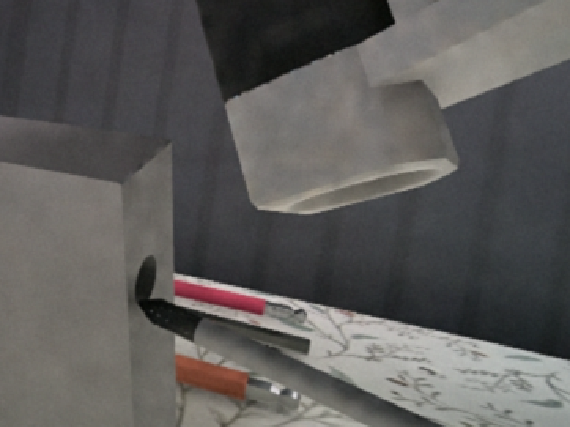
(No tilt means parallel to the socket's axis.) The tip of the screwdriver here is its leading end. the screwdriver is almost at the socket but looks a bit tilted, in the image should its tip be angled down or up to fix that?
its tip should be angled down.
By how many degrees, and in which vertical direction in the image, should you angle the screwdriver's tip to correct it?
9° down
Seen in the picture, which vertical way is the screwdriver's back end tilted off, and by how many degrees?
Down, 9°
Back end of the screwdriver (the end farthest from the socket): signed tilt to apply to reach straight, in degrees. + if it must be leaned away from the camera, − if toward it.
4°
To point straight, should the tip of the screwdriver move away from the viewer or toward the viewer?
toward
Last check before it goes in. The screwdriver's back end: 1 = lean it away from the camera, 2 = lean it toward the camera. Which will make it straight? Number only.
1
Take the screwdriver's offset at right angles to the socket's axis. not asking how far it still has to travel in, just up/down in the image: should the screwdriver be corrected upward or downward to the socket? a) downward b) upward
b
